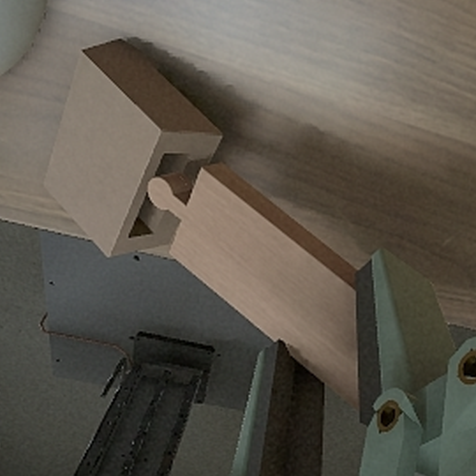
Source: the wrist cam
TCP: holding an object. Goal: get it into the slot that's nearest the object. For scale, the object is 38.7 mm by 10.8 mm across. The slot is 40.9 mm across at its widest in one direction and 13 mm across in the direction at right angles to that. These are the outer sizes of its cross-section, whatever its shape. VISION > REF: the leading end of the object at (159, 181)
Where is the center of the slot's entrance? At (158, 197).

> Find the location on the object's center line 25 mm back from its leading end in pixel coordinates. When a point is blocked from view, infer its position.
(211, 223)
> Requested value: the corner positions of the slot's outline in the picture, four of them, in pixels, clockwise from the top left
(163, 153), (191, 153), (154, 233), (127, 238)
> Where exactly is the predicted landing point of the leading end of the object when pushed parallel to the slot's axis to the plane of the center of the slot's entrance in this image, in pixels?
(154, 176)
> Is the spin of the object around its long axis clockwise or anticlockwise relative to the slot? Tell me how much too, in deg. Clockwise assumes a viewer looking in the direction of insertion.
4° anticlockwise
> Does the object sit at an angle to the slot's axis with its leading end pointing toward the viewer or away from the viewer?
toward
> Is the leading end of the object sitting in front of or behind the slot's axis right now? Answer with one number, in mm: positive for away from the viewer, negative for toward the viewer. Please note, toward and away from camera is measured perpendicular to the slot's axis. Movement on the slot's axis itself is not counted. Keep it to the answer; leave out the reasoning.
-11.1
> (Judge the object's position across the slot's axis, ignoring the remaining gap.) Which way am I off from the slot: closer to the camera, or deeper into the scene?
Closer to the camera.
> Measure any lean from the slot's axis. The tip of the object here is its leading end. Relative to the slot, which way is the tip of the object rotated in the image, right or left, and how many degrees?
Left, 6 degrees
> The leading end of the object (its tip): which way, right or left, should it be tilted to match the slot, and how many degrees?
Right, 6°
